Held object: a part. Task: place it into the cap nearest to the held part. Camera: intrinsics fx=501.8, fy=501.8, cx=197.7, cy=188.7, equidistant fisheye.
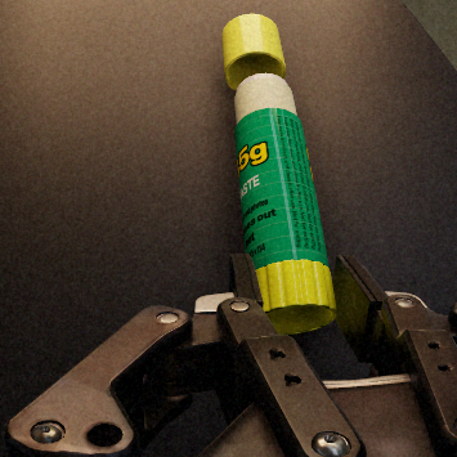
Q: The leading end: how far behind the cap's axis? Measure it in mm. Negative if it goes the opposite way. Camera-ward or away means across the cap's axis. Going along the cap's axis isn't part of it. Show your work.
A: Leading end at (262, 92), cap at (255, 74)
Gap along the axis ≈ 14.2 mm
Pushed straight in, it lands at (259, 70)
Its miss has a component of 3.3 px toward the viewer
Scale that way ≈ 1.44 px/mm
Offset = 3.3 / 1.44 = 2.3 mm
Answer: -2.3

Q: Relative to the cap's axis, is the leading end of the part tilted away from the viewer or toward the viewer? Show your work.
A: If it were straight, the part would be seen about 48° from end-on
It's seen about 44° from end-on
Its back end leans 48 - 44 = 4° toward the viewer, so its leading end points away from the viewer
Answer: away

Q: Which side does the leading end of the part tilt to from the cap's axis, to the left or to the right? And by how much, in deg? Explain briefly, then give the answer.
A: Leading end at (262, 92)
50 mm back along its center line: (275, 179)
If it were straight, that would be at (273, 183)
The difference has a component of 2.2 px to the right
At about 2.47 px/mm, that's 2.2 / 2.47 = 0.9 mm
Its back end leans asin(0.9 / 50) = 1° that way, so its leading end points to the left
Answer: left, 1 deg
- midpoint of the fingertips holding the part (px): (290, 280)
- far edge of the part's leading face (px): (264, 110)
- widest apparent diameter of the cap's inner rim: 57 px
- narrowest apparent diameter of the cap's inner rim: 39 px
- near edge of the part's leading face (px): (259, 72)
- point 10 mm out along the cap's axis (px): (257, 89)
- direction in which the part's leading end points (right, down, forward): [-0.03, -0.82, 0.58]
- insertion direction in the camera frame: [-0.02, -0.85, 0.53]
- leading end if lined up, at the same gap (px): (258, 96)
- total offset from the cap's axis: 3.2 mm
